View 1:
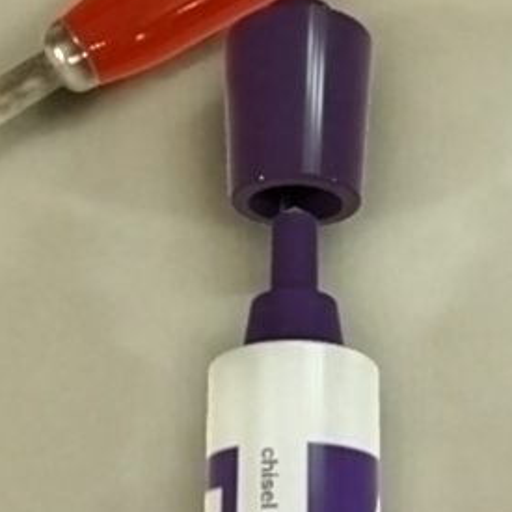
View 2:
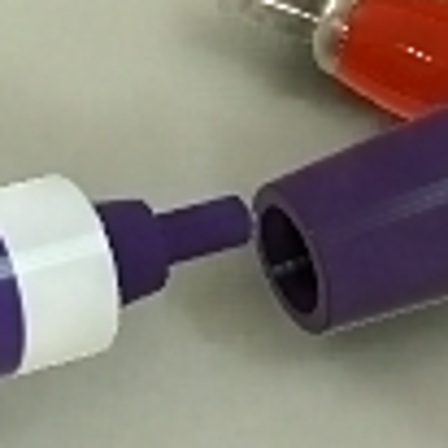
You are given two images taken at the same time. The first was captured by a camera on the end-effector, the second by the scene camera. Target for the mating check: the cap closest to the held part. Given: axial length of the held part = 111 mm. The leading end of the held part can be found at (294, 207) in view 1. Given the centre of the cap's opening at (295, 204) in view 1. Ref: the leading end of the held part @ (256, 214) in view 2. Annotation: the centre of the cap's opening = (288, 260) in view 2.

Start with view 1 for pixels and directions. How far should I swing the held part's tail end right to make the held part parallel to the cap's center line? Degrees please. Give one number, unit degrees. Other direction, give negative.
-1
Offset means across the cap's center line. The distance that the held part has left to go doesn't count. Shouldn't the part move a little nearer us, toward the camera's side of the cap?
No
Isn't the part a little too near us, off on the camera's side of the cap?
Yes
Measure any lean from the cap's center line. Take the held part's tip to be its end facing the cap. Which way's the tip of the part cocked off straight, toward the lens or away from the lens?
Away
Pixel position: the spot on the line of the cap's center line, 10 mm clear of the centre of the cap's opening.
(294, 282)
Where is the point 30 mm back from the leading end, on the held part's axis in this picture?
(292, 475)
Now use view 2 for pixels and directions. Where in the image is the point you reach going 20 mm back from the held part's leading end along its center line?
(69, 264)
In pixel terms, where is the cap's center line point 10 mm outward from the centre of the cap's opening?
(198, 292)
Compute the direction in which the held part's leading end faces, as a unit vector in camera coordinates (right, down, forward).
[0.92, -0.20, 0.34]
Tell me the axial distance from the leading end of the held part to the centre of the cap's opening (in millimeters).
3.8 mm
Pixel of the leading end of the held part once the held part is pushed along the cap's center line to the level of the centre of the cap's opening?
(291, 202)
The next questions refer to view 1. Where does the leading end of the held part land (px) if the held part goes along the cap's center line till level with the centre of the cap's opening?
(295, 176)
